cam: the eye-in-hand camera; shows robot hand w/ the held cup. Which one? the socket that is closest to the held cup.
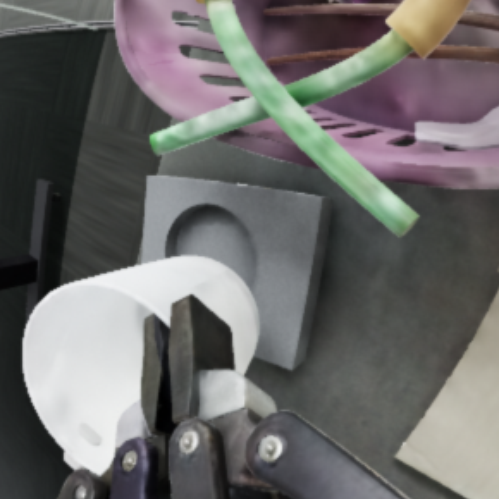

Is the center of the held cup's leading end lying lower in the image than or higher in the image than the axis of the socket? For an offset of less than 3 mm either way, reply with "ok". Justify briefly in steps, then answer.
Leading end at [196, 319], socket at [207, 259]
Gap along the axis ≈ 44.5 mm
Pushed straight in, it lands at [241, 301]
Its miss has a component of 50.3 px toward the bottom of the picture
Scale that way ≈ 1.69 px/mm
Offset = 50.3 / 1.69 = 29.8 mm
So: lower
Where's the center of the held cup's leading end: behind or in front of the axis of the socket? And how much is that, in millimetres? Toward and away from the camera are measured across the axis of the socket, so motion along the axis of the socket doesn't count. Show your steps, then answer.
Leading end at [196, 319], socket at [207, 259]
Gap along the axis ≈ 44.5 mm
Pushed straight in, it lands at [241, 301]
Its miss has a component of 19.9 px toward the viewer
Scale that way ≈ 1.4 px/mm
Offset = 19.9 / 1.4 = 14.2 mm
So: 14.2 mm in front
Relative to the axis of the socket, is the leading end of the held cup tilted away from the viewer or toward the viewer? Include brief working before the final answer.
Leading end at [196, 319]
50 mm back along its center line: [151, 355]
If it were straight, that would be at [124, 350]
The difference has a component of 20.8 px toward the viewer
At about 1.67 px/mm, that's 20.8 / 1.67 = 12.5 mm
Its tail end leans asin(12.5 / 50) = 14° that way, so its leading end points away from the viewer
So: away
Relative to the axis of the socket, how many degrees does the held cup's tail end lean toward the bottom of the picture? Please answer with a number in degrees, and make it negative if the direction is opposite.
5
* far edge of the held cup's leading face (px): [144, 336]
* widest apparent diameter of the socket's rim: 111 px
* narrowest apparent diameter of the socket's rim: 90 px
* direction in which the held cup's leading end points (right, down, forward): [0.34, -0.28, 0.90]
